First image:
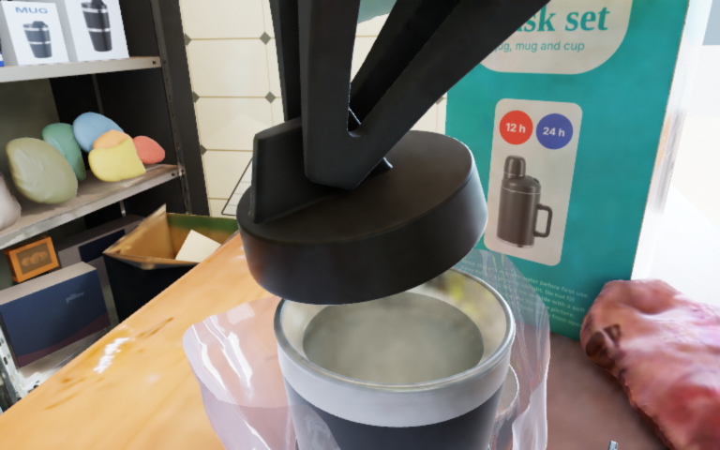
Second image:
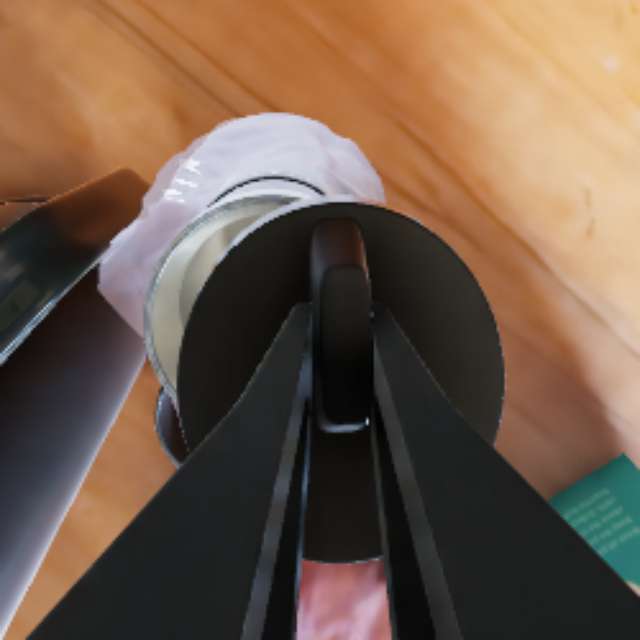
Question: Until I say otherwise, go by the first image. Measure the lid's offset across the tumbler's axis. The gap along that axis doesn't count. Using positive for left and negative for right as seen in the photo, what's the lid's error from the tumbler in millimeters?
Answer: +8.3 mm

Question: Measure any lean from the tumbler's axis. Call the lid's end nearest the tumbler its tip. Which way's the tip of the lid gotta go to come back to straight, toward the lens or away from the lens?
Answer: Toward

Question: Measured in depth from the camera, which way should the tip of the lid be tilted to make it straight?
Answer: Toward the camera

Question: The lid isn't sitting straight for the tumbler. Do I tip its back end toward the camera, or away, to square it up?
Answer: Away

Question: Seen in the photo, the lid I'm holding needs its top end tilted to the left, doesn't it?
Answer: No

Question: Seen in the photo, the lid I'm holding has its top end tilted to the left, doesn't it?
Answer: Yes

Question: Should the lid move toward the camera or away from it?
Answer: toward

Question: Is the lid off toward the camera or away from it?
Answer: away
